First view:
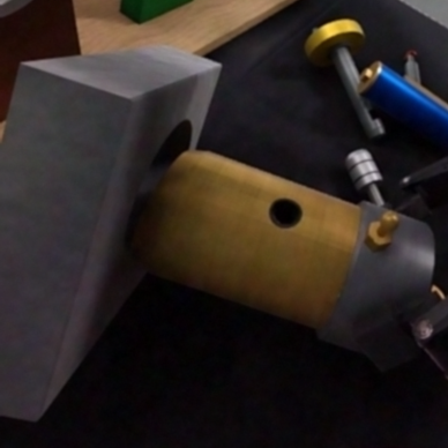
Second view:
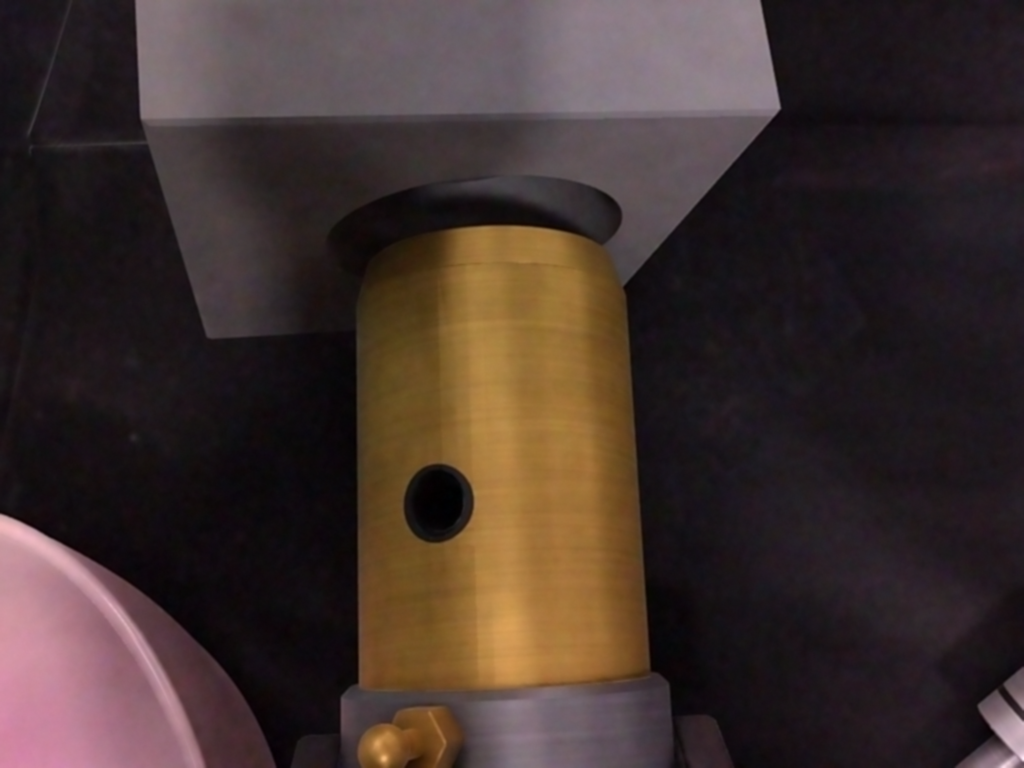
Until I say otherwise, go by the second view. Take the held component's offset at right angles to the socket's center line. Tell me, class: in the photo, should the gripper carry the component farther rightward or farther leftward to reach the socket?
It should carry it farther leftward.
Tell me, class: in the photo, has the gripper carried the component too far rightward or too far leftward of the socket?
It has carried it too far rightward.
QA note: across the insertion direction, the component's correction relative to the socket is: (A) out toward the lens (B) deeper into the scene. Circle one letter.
A
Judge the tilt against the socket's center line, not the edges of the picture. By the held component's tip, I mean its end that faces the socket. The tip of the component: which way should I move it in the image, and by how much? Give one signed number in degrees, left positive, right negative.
4°
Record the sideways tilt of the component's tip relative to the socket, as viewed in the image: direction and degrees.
Right, 4°
